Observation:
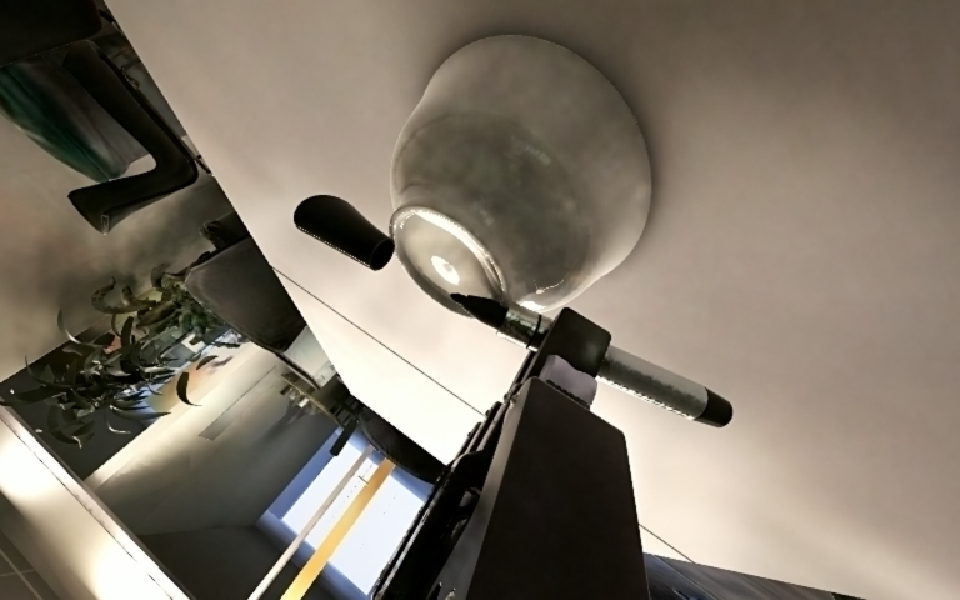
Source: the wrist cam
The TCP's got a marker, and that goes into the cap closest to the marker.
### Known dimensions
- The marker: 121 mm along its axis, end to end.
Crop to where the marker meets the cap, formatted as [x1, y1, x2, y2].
[370, 190, 550, 370]
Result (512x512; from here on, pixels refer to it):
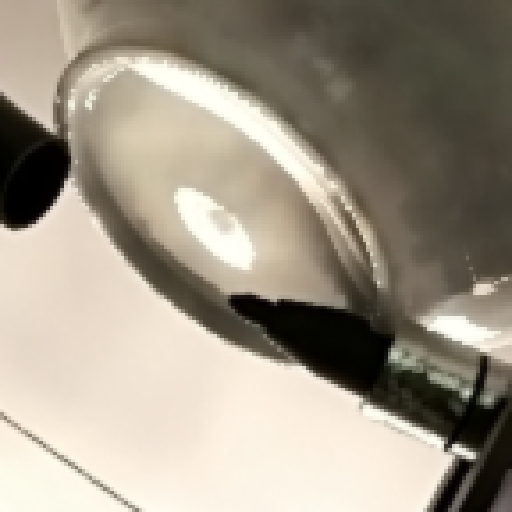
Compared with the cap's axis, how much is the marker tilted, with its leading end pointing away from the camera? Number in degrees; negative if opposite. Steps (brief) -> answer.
If it were straight, the marker would be seen about 74° from end-on
It's seen about 85° from end-on
Its back end leans 85 - 74 = 11° away from the camera, so its leading end points toward the camera
Answer: -11
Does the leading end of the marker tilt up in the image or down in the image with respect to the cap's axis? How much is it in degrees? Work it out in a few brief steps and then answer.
Leading end at (227, 298)
30 mm back along its center line: (419, 381)
If it were straight, that would be at (408, 405)
The difference has a component of 26.2 px up in the image
At about 7.12 px/mm, that's 26.2 / 7.12 = 3.7 mm
Its back end leans asin(3.7 / 30) = 7° that way, so its leading end points down in the image
Answer: down, 7°
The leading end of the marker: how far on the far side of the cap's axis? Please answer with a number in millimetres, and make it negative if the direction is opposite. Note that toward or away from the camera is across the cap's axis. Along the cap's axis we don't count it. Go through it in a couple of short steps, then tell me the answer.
Leading end at (227, 298), cap at (36, 184)
Gap along the axis ≈ 33.2 mm
Pushed straight in, it lands at (45, 189)
Its miss has a component of 11.3 px away from the camera
Scale that way ≈ 3.45 px/mm
Offset = 11.3 / 3.45 = 3.3 mm
Answer: 3.3
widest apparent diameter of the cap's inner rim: 91 px
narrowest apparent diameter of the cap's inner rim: 47 px
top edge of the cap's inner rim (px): (59, 145)
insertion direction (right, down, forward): [-0.85, -0.50, 0.20]
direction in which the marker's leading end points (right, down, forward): [-0.92, -0.40, 0.00]
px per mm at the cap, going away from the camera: 3.5
